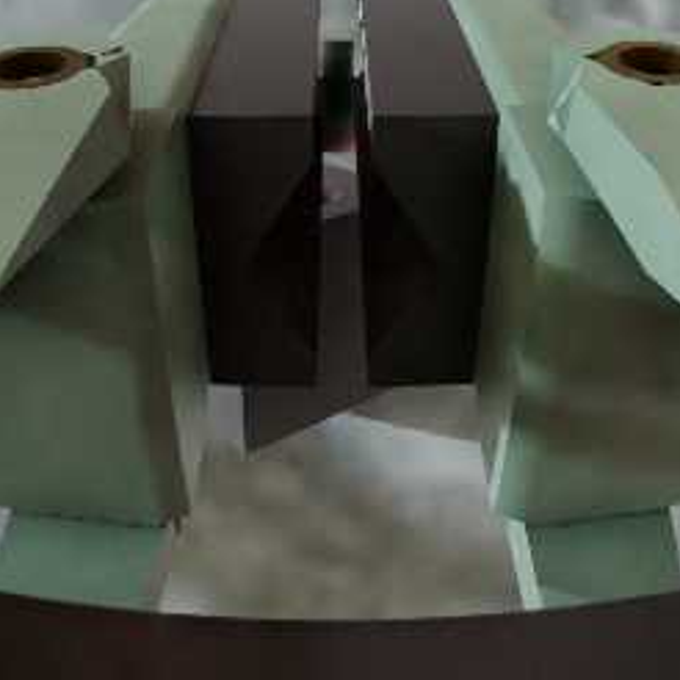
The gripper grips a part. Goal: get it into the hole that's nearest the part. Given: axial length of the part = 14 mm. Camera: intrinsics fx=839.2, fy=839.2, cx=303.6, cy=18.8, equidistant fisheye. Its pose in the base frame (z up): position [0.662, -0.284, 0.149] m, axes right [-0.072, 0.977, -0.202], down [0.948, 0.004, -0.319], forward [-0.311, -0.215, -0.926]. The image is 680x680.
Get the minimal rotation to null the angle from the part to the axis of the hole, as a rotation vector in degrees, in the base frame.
[0, 7, 0]
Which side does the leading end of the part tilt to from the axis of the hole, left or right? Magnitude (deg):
1 deg left
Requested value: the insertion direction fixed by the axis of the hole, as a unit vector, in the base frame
[0.91, 0.00, -0.41]
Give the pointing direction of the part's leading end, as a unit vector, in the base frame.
[0.95, 0.00, -0.30]
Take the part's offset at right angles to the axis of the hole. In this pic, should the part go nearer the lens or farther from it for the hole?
Farther
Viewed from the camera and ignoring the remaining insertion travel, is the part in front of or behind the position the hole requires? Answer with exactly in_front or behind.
in_front
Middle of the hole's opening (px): (314,195)
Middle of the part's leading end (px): (337,152)
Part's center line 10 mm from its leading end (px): (338,69)
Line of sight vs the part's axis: 82 deg
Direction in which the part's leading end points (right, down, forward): [0.00, 1.00, -0.02]
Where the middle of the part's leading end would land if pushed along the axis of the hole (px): (338,212)
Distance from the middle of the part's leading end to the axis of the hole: 7 mm
